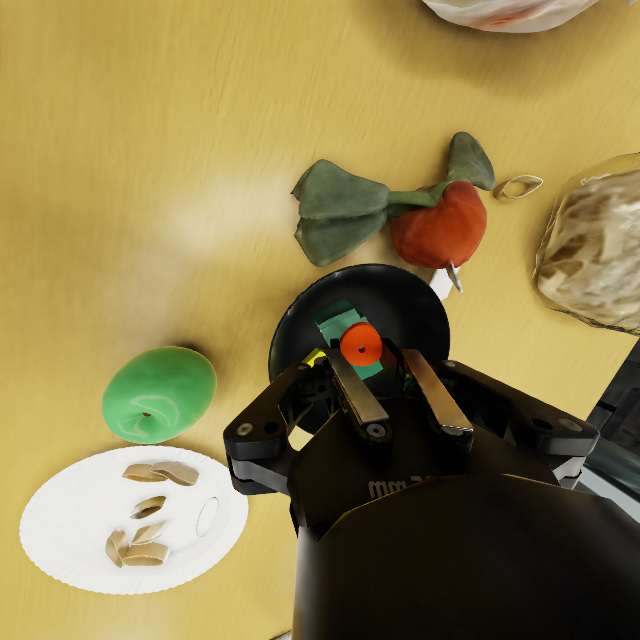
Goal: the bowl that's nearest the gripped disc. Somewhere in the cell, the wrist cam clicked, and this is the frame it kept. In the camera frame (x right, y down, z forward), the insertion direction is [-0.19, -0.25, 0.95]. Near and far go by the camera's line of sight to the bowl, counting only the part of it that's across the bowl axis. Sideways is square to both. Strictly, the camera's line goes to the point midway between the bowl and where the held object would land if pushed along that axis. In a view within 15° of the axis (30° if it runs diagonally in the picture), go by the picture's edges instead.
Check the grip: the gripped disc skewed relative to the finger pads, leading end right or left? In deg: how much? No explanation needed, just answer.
1° left

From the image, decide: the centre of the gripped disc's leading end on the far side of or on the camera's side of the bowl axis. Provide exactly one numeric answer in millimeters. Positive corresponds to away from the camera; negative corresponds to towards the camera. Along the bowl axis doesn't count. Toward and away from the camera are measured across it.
-23

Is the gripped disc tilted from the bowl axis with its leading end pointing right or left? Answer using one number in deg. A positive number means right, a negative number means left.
12

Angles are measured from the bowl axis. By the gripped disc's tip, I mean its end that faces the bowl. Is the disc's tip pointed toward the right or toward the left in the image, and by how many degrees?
Toward the right, 12°
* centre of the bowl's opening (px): [366, 362]
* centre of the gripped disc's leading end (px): [359, 342]
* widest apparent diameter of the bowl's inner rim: 190 px
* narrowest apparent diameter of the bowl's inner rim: 161 px
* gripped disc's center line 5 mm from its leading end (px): [360, 345]
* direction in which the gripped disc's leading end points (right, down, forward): [-0.01, -0.37, 0.93]
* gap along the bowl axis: 5 mm
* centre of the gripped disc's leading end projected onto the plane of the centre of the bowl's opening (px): [356, 339]
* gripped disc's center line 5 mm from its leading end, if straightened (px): [361, 344]
